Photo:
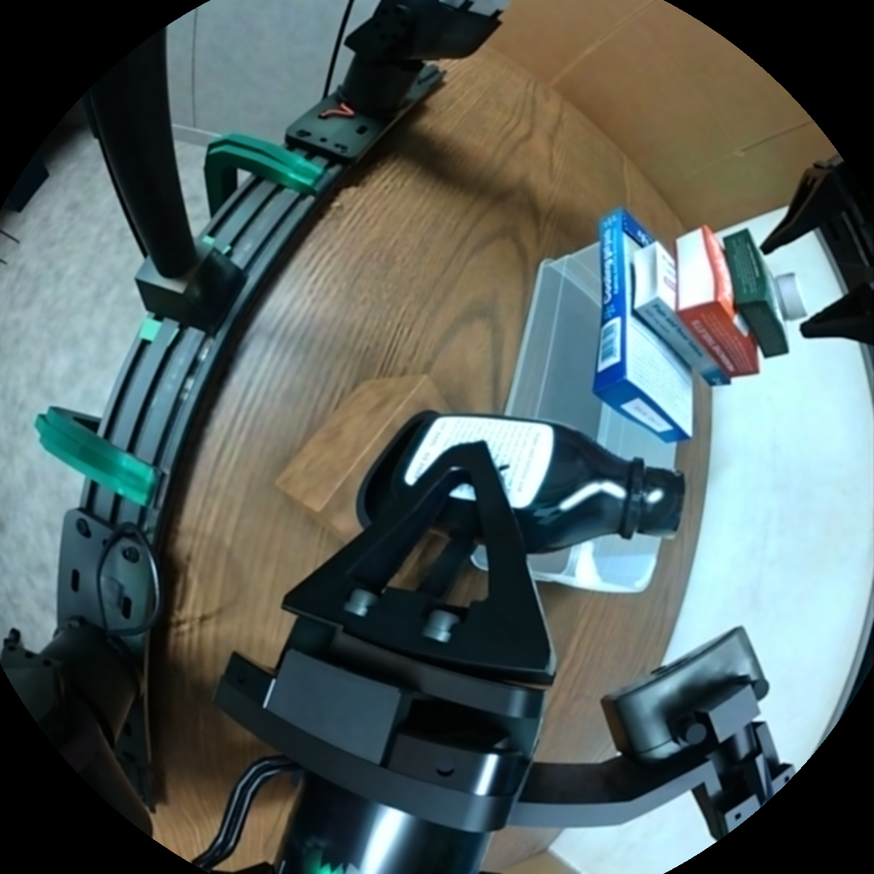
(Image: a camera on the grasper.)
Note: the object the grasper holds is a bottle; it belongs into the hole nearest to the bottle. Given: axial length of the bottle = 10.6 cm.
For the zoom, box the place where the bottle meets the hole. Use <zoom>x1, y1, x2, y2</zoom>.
<zoom>220, 260, 740, 780</zoom>
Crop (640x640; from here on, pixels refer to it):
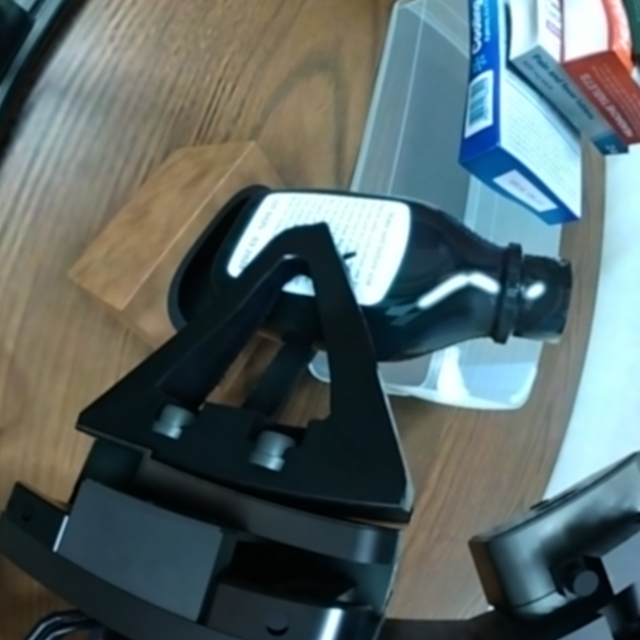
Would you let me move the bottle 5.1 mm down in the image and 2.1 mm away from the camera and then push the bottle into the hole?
No. Swing the bottle's rear end 15° towards the camera, pivoting on its leading end. Then make that move, and slide it straight in.
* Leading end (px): (245, 252)
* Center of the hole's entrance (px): (235, 264)
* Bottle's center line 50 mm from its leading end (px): (380, 275)
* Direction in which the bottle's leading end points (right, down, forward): [-0.85, -0.10, 0.51]
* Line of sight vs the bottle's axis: 57°
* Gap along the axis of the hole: 6.1 mm
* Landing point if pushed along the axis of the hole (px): (234, 250)
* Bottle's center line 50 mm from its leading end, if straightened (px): (363, 275)
